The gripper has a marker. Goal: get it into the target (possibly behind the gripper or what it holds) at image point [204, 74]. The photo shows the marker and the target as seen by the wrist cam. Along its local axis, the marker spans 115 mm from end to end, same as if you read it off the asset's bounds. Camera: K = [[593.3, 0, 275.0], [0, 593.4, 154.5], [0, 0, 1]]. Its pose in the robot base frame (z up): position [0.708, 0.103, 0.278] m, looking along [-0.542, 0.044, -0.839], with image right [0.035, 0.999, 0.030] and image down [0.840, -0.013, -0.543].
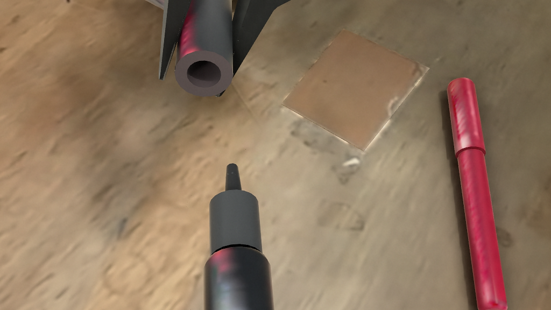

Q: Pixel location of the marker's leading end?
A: [232, 166]

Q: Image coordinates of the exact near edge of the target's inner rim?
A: [203, 60]

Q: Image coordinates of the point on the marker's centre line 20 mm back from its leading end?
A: [235, 231]

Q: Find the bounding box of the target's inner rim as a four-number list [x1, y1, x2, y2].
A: [186, 60, 221, 87]

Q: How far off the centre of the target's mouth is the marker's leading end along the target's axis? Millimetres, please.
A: 23 mm

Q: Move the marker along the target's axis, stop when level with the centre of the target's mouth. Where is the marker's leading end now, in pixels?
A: [231, 105]

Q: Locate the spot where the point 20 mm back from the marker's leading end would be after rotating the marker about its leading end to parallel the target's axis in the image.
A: [232, 230]

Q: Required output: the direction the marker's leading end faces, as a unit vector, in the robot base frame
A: [-0.98, -0.04, -0.17]

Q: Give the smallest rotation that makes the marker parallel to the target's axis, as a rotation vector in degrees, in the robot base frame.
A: [0, -1, -1]

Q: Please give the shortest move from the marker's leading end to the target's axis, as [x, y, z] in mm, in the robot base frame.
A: [-2.1, -6.9, 10.8]

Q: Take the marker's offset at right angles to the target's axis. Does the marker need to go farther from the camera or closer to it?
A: Closer to the camera, by 11 mm.

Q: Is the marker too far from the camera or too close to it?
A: Too far from the camera, by 11 mm.

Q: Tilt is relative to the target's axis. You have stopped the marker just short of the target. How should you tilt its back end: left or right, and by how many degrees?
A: Left, 2°

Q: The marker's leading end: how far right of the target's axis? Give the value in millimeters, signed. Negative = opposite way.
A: 7

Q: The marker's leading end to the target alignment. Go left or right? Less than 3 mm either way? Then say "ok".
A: left
